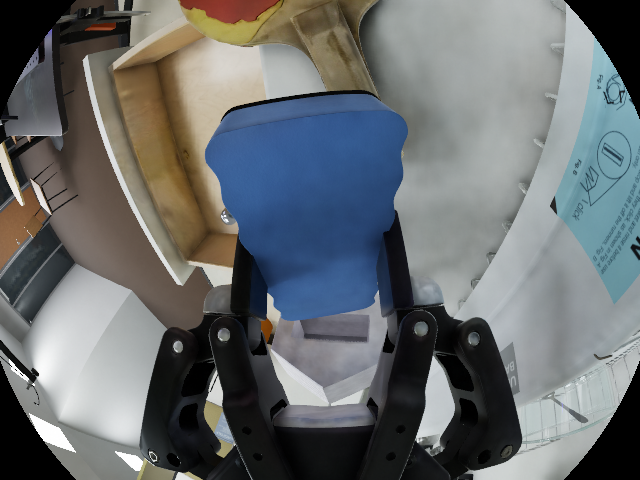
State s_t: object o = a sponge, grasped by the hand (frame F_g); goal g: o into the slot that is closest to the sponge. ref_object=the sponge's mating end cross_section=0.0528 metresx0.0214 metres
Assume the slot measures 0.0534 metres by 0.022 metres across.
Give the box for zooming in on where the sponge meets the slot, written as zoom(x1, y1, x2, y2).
zoom(160, 20, 530, 390)
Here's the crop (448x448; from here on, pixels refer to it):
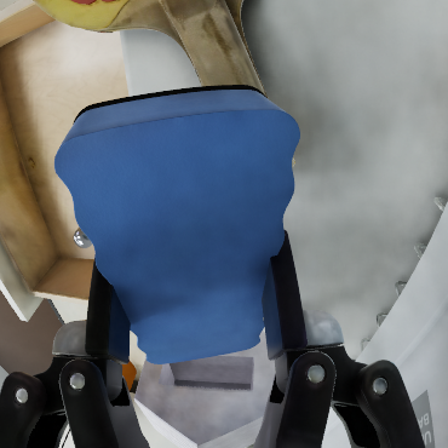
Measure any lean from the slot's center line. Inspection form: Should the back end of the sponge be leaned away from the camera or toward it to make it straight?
The back end should be leaned 8.8° away from the camera.
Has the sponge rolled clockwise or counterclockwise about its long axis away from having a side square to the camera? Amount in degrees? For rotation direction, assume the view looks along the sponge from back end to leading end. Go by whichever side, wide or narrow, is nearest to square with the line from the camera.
3.3° counterclockwise
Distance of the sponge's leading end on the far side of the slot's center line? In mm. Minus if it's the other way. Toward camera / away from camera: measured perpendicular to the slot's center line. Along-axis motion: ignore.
0
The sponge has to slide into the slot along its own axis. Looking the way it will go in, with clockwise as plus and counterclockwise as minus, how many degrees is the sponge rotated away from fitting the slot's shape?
-15.7°
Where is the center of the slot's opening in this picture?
(207, 371)
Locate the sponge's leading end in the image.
(201, 338)
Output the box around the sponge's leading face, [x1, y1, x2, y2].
[153, 311, 253, 365]
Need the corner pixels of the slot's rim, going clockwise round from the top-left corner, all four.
(165, 352), (254, 356), (253, 390), (158, 384)
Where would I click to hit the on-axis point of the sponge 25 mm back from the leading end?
(198, 310)
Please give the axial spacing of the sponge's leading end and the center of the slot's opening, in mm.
33
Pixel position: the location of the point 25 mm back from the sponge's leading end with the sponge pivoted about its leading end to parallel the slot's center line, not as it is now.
(196, 303)
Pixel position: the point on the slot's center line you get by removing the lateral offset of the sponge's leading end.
(202, 338)
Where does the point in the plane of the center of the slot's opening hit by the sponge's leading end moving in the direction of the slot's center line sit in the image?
(206, 371)
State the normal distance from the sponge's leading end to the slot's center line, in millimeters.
0
